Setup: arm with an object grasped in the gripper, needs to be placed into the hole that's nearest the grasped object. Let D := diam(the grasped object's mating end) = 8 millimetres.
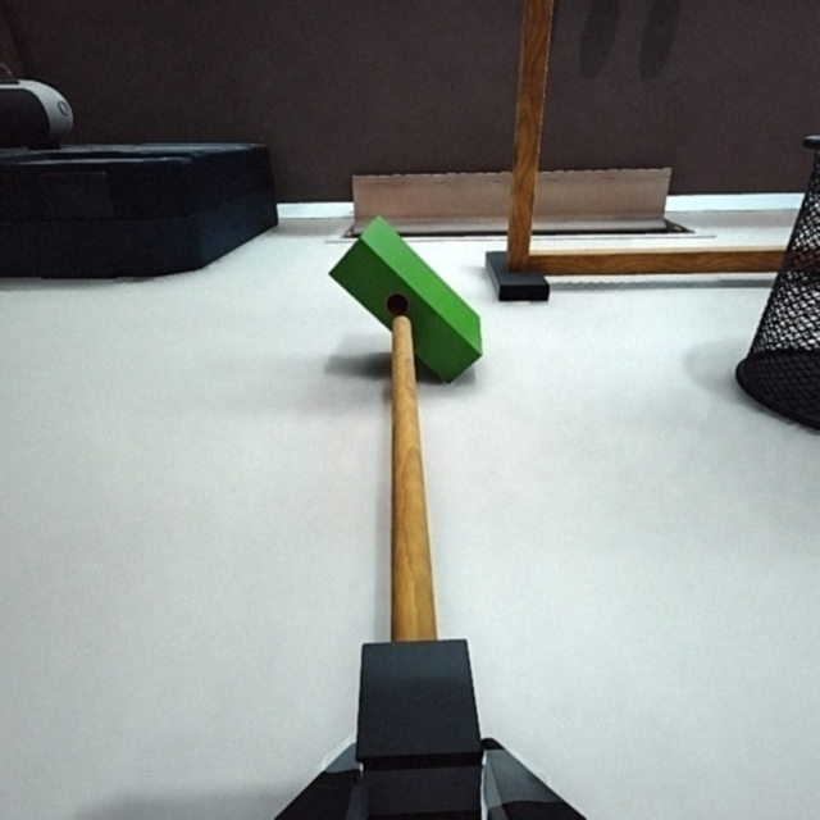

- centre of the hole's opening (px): (397, 304)
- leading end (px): (401, 324)
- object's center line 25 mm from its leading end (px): (402, 347)
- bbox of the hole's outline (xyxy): [386, 293, 408, 315]
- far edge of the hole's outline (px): (394, 314)
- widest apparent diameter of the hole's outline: 22 px
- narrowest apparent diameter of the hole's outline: 21 px
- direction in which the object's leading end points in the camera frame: [-0.03, -0.51, 0.86]
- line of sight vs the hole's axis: 20 degrees
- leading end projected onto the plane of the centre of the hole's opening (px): (402, 318)
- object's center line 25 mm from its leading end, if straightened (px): (394, 346)
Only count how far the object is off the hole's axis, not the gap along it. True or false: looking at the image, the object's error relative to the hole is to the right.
True
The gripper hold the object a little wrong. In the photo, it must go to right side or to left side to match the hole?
Left side
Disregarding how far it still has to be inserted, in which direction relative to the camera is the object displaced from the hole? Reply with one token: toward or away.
away
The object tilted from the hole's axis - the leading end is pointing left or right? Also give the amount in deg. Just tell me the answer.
7 degrees left
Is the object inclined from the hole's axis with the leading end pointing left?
yes
